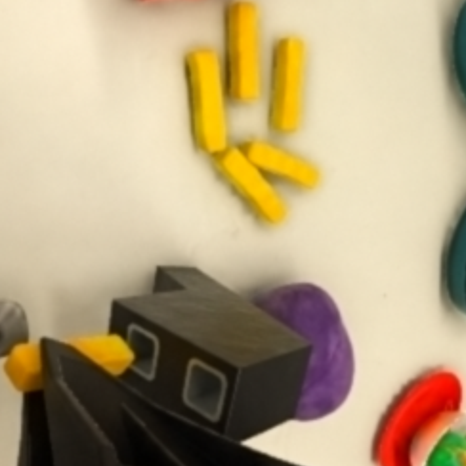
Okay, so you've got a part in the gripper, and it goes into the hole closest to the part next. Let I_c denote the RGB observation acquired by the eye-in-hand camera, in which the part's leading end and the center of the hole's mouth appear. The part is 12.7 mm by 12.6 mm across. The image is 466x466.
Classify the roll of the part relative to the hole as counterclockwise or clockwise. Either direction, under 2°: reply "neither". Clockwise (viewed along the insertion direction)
clockwise

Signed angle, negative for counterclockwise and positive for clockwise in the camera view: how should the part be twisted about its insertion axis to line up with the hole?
-25°

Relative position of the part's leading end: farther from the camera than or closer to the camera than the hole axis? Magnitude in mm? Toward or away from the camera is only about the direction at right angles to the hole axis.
0 mm

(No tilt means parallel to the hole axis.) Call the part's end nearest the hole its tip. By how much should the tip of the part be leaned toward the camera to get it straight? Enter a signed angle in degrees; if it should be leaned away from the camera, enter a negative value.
13°

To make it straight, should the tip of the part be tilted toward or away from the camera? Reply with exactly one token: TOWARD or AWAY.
TOWARD

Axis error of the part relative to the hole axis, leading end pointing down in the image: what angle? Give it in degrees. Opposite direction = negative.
1

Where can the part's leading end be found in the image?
x=122, y=354

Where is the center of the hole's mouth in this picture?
x=141, y=351

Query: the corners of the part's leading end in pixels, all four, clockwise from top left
x=121, y=334, x=138, y=355, x=123, y=374, x=107, y=353

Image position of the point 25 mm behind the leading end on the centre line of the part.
x=76, y=361

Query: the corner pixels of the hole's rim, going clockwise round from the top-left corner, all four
x=131, y=326, x=156, y=341, x=150, y=377, x=126, y=361

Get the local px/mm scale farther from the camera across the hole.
1.6

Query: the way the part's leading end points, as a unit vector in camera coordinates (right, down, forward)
[0.67, 0.08, 0.74]

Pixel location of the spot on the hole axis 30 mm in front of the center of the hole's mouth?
x=77, y=364

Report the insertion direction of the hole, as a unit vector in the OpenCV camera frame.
[0.81, -0.02, 0.59]

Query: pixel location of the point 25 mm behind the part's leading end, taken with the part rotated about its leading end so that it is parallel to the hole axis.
x=67, y=365

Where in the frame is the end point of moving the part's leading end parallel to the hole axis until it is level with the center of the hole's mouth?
x=141, y=350

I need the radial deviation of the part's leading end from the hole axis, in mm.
1
